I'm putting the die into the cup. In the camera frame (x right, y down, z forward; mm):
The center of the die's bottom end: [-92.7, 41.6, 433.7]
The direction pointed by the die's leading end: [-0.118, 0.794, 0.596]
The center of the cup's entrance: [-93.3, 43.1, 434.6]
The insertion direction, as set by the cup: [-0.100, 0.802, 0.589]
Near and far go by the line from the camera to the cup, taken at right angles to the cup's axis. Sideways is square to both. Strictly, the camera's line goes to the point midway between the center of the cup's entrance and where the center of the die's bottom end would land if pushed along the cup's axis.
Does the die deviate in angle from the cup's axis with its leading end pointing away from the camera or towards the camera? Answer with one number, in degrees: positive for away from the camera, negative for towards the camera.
1

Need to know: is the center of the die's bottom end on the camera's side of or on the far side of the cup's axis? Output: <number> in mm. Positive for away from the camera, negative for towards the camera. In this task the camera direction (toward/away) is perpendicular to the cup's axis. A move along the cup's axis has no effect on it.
0

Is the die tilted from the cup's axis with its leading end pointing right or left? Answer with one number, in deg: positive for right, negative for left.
-1
